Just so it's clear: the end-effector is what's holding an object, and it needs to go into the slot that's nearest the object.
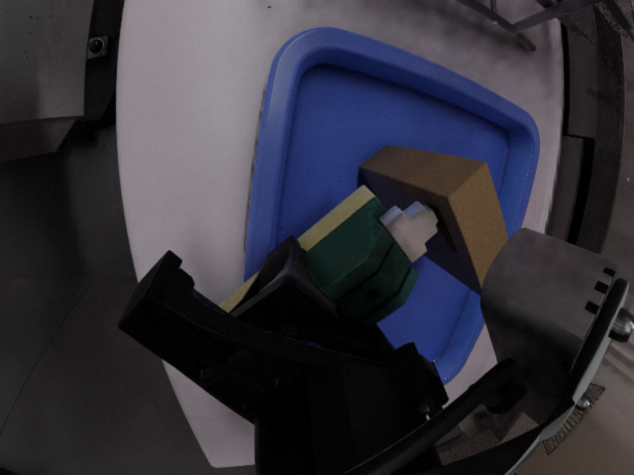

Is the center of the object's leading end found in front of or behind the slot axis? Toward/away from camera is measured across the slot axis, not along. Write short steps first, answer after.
Leading end at (432,212), slot at (443,229)
Gap along the axis ≈ 2.8 mm
Pushed straight in, it lands at (435,209)
Its miss has a component of 7.0 px toward the viewer
Scale that way ≈ 0.66 px/mm
Offset = 7.0 / 0.66 = 10.6 mm
=> In front
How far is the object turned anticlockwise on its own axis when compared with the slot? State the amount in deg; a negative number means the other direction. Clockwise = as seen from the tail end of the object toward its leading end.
-7
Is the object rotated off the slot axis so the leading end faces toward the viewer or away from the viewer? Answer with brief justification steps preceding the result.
If it were straight, the object would be seen about 69° from end-on
It's seen about 79° from end-on
Its tail end leans 79 - 69 = 10° away from the viewer, so its leading end points toward the viewer
=> Toward
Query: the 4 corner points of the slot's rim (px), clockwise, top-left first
(427,202), (438,207), (458,254), (448,248)
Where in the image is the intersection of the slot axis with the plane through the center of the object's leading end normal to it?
(440,232)
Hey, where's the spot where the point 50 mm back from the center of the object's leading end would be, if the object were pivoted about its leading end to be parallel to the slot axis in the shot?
(357,275)
